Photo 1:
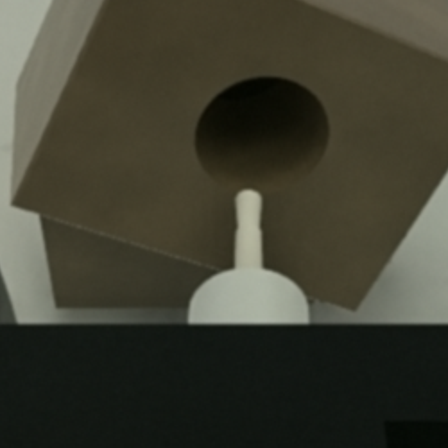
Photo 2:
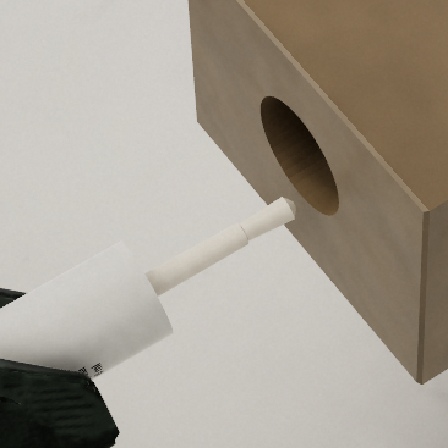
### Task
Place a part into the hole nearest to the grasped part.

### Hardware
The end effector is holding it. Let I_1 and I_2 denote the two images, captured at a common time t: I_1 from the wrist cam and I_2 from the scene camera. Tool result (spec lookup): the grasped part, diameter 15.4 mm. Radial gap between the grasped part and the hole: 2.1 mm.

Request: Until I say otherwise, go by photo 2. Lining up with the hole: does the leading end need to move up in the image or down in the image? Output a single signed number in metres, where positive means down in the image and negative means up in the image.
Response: -0.0057
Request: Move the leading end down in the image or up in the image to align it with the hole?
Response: up
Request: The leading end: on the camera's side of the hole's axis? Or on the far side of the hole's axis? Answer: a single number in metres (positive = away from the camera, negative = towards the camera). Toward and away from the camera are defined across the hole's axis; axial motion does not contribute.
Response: 0.0067
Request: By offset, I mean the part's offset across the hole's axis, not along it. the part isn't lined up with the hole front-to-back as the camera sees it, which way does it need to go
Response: forward, toward the camera
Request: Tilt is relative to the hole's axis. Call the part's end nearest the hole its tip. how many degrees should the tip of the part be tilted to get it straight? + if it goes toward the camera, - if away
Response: -8.7°
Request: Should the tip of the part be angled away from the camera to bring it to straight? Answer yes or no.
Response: yes
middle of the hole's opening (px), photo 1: (262, 137)
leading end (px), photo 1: (248, 195)
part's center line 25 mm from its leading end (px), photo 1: (248, 313)
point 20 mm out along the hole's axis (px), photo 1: (285, 215)
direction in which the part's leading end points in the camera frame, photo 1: [-0.03, -0.62, 0.78]
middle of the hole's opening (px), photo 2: (299, 156)
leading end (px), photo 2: (294, 204)
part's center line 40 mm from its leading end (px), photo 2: (54, 339)
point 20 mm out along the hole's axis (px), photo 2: (183, 223)
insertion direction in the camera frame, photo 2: [0.83, -0.47, 0.29]
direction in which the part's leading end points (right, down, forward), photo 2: [0.87, -0.48, 0.15]
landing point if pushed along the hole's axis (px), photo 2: (306, 197)
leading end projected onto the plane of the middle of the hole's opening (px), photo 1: (246, 187)
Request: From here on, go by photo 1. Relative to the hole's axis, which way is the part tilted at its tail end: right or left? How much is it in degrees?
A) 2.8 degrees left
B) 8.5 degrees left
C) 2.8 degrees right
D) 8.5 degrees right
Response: B
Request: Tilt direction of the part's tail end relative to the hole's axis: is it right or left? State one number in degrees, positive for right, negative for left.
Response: -8.5
